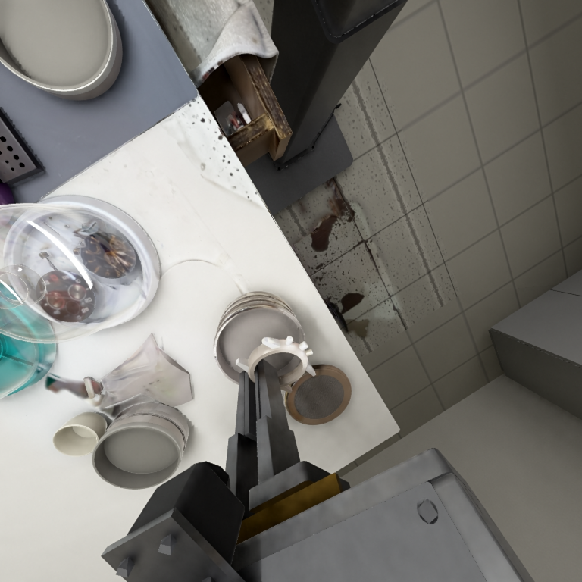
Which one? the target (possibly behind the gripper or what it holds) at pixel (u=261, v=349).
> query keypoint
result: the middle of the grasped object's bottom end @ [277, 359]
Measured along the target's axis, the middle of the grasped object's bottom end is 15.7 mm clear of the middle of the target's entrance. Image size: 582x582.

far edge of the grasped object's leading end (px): [278, 377]
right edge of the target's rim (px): [303, 342]
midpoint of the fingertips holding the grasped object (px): [258, 372]
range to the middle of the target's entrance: 17.6 cm
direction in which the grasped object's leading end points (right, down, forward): [-0.19, -0.53, 0.83]
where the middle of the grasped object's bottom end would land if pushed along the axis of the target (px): [274, 347]
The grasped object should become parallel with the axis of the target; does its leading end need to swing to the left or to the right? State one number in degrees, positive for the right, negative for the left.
0
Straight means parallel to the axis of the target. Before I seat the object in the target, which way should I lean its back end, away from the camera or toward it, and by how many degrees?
Toward the camera, by 17 degrees.
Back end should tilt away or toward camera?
toward
